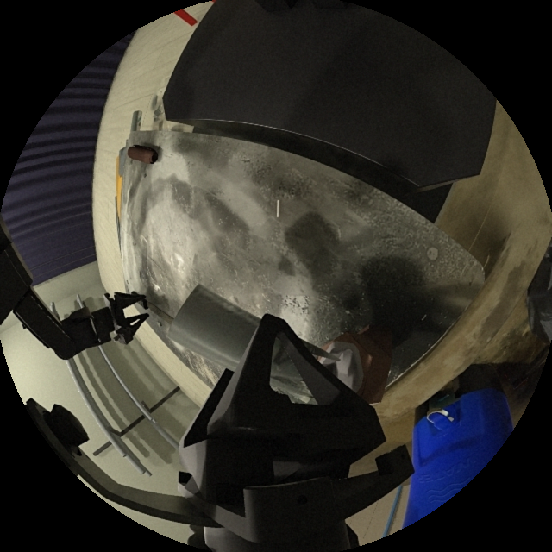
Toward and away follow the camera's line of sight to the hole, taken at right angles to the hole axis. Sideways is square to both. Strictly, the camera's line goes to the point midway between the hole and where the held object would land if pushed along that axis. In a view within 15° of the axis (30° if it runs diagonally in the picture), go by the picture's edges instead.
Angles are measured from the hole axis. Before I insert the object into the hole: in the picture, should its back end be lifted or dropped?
Dropped
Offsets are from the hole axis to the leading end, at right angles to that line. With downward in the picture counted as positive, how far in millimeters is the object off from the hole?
+4 mm
